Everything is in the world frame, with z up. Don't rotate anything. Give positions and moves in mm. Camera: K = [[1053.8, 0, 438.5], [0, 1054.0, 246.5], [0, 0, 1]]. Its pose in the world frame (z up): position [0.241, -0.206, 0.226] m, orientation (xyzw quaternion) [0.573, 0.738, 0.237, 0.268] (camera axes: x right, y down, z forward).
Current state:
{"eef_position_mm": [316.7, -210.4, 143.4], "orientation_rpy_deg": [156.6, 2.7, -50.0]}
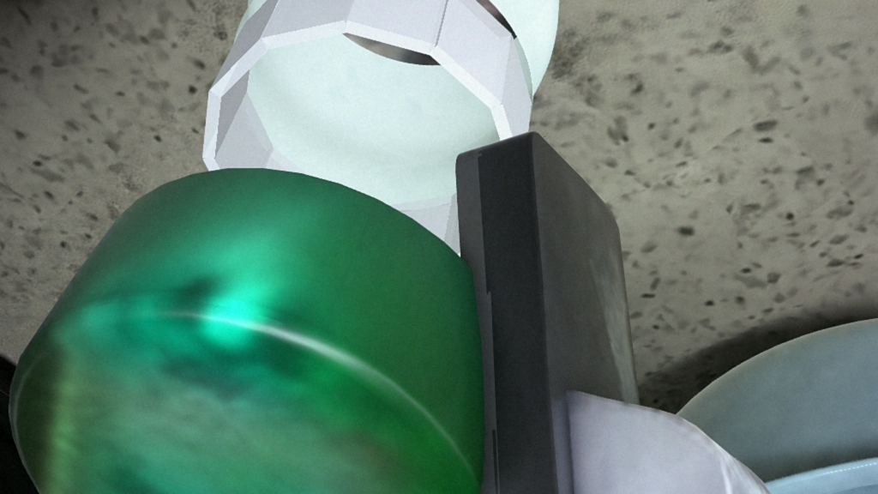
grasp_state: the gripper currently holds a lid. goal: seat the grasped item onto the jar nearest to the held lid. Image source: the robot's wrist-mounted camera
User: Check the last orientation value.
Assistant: [156.6, 2.7, -50.0]
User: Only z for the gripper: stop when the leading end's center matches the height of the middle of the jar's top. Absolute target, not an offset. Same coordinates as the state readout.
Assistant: [316.7, -210.4, 116.8]
